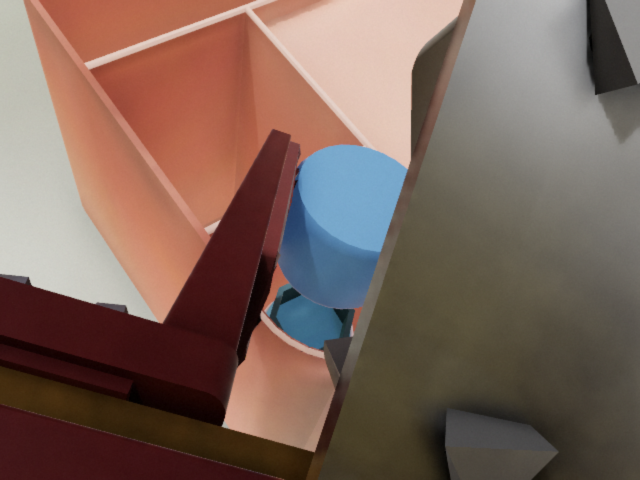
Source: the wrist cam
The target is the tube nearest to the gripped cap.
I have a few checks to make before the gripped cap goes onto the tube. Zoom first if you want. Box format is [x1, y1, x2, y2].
[210, 160, 470, 420]
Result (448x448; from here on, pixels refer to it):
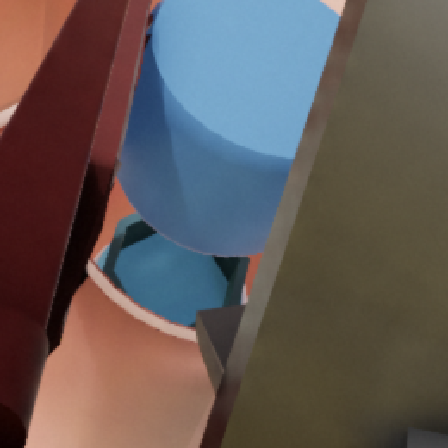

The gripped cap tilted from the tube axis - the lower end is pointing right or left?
Left

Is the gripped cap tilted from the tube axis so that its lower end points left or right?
Left

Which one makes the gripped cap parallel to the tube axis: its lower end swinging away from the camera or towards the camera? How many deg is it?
Away, 9.3 degrees

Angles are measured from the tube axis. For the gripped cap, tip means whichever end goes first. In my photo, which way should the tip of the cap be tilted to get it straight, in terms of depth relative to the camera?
Away from the camera

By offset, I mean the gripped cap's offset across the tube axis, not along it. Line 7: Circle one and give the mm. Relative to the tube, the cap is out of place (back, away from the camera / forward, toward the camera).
Back, away from the camera, 2 mm

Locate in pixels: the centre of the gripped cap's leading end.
(211, 172)

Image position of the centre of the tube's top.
(177, 264)

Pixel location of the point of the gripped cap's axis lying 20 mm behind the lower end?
(265, 66)

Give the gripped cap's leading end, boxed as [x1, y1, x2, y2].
[110, 91, 308, 262]

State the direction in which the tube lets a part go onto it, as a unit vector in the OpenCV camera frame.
[-0.16, 0.50, 0.85]

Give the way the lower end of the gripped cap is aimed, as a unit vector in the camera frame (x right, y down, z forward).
[-0.28, 0.60, 0.75]

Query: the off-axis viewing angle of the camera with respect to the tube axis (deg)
25.3 degrees

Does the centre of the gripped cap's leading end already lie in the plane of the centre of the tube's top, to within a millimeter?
No

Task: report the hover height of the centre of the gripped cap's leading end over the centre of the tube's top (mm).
23 mm

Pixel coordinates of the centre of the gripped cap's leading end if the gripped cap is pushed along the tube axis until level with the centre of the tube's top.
(182, 250)

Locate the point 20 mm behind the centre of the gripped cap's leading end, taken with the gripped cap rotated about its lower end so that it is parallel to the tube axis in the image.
(244, 82)

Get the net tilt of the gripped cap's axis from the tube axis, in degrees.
10.3 degrees
